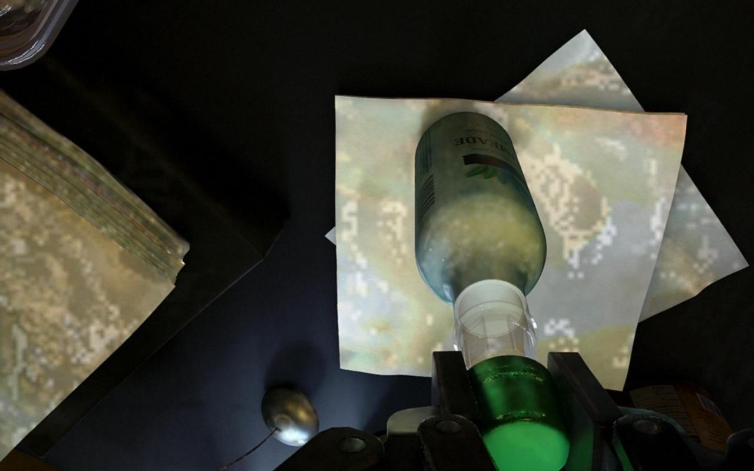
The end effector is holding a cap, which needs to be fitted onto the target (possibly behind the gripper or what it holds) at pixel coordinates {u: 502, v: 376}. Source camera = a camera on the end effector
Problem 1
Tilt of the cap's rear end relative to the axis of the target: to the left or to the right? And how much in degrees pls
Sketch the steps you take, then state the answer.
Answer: Leading end at (503, 391)
10 mm back along its center line: (511, 421)
If it were straight, that would be at (508, 420)
The difference has a component of 2.5 px to the right
At about 4.22 px/mm, that's 2.5 / 4.22 = 0.6 mm
Its rear end leans asin(0.6 / 10) = 3° that way, so its leading end points to the left
So: 3° right
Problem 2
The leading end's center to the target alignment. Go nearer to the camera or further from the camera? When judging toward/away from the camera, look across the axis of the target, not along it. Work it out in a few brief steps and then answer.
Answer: Leading end at (503, 391), target at (502, 376)
Gap along the axis ≈ 13.7 mm
Pushed straight on, it lands at (498, 355)
Its miss has a component of 21.5 px nearer to the camera
Scale that way ≈ 2.81 px/mm
Offset = 21.5 / 2.81 = 7.7 mm
So: Further
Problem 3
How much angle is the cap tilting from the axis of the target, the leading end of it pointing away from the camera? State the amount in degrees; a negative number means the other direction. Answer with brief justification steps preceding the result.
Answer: If it were straight, the cap would be seen about 43° from end-on
It's seen about 47° from end-on
Its rear end leans 47 - 43 = 4° further from the camera, so its leading end points nearer to the camera
So: -4
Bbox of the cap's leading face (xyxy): [454, 354, 553, 425]
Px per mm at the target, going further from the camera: 2.7
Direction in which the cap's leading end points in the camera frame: [-0.02, -0.54, 0.84]
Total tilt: 5°
